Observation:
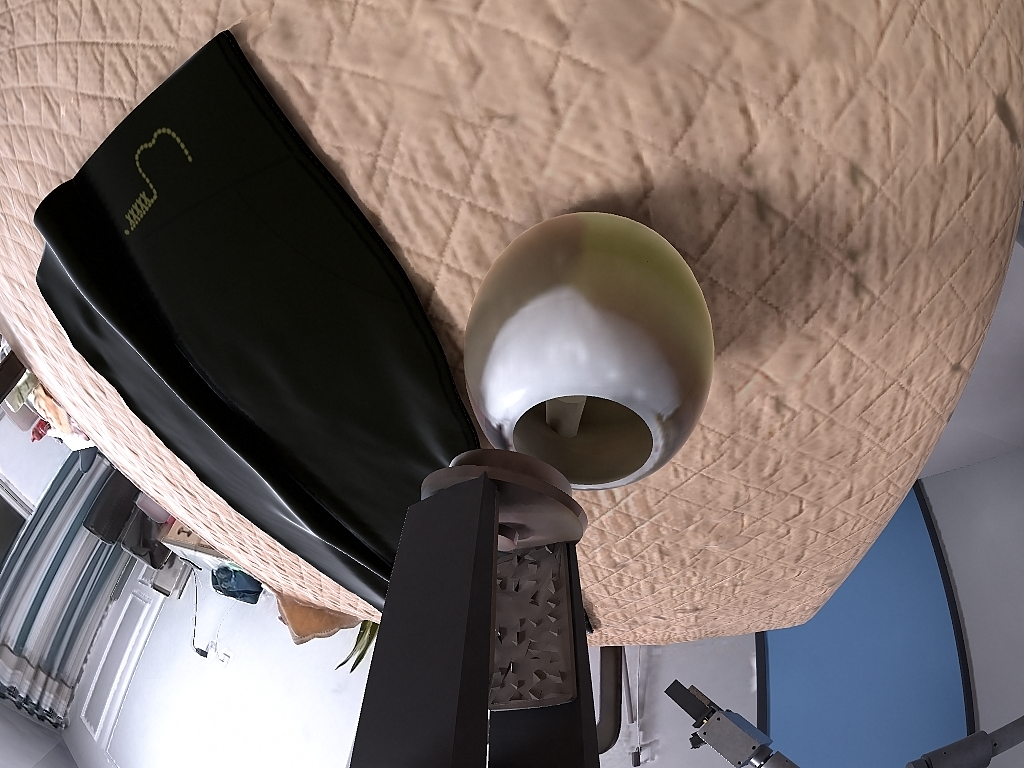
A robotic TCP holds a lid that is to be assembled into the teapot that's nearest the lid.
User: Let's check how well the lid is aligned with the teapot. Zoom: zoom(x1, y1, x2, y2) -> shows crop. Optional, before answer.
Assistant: zoom(320, 240, 710, 630)
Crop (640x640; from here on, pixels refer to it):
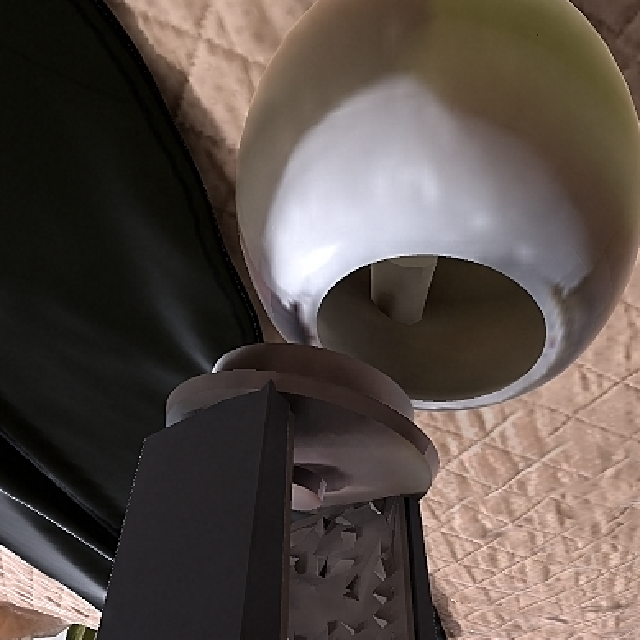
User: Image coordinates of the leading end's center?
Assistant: (311, 403)
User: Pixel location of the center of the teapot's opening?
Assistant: (430, 337)
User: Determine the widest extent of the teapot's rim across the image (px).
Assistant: 230 px
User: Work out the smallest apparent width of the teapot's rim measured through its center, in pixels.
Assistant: 146 px
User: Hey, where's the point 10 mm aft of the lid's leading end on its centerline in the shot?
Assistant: (298, 455)
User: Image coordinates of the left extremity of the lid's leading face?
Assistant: (211, 383)
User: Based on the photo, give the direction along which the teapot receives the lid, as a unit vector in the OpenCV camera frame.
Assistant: [0.17, -0.68, 0.71]
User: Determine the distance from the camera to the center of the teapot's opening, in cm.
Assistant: 12.5 cm
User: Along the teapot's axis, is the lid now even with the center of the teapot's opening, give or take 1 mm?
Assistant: No
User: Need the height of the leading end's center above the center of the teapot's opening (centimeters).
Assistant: 1.15 cm
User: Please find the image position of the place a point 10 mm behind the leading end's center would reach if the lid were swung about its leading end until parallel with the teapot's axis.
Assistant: (300, 454)
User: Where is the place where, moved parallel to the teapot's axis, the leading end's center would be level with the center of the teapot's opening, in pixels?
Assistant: (322, 350)
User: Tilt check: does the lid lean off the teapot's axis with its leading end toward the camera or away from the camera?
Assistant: Toward
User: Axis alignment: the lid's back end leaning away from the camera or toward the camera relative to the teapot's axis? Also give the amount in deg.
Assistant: Away, 3°
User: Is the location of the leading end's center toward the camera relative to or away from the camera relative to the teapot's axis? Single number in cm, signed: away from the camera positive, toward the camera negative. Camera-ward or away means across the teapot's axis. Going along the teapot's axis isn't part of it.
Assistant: 0.82
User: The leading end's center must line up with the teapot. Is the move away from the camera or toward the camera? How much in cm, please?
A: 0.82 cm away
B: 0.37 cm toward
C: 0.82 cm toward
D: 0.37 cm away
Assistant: C
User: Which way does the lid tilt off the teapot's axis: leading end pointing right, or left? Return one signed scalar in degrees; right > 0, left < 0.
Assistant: 2
